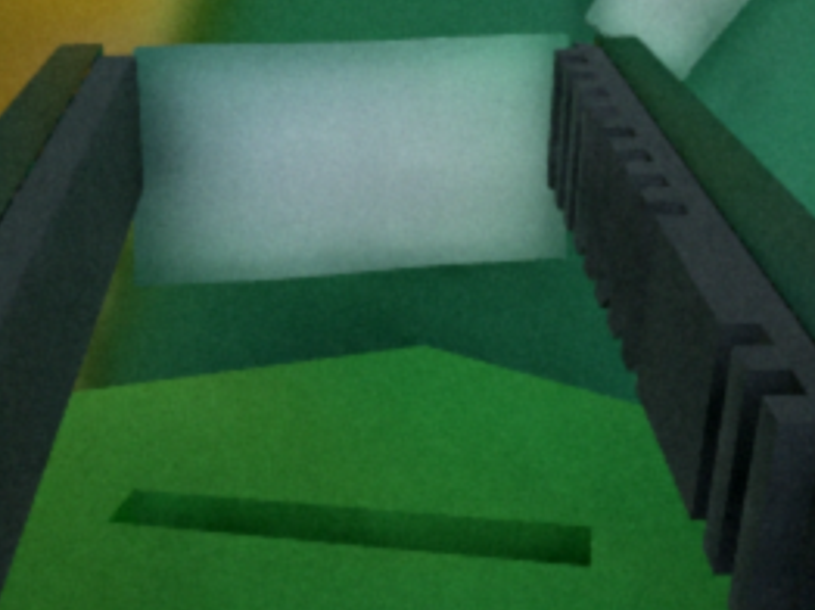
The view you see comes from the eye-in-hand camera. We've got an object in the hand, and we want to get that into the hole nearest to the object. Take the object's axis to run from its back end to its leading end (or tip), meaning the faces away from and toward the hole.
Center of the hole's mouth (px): (345, 525)
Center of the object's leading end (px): (350, 274)
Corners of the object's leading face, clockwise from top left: (139, 277), (557, 261), (565, 270), (134, 286)
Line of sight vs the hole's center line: 61.4°
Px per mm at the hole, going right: 11.7
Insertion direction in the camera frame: [0.02, 0.97, 0.22]
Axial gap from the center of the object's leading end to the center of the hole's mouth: 19.9 mm
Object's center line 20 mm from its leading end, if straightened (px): (346, 47)
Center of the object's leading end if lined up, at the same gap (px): (341, 303)
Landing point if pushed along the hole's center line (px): (354, 479)
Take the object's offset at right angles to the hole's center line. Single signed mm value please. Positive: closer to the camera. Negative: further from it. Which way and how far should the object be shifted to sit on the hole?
8.4
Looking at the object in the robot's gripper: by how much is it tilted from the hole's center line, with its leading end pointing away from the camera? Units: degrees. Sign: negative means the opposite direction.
-1.4
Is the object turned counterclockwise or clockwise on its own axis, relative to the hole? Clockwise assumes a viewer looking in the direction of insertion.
Counterclockwise
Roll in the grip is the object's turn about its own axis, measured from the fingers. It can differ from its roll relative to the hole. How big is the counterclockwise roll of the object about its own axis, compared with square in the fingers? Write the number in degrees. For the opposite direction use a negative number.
1.5
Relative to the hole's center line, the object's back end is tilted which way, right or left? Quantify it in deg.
Left, 0.5°
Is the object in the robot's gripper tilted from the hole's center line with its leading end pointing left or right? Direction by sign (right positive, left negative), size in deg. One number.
0.5
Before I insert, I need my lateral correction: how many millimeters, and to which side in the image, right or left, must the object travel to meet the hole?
0.9 mm, left
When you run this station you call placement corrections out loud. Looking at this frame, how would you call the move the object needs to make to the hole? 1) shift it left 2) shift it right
1
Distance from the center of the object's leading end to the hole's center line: 8.5 mm
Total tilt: 1.5°
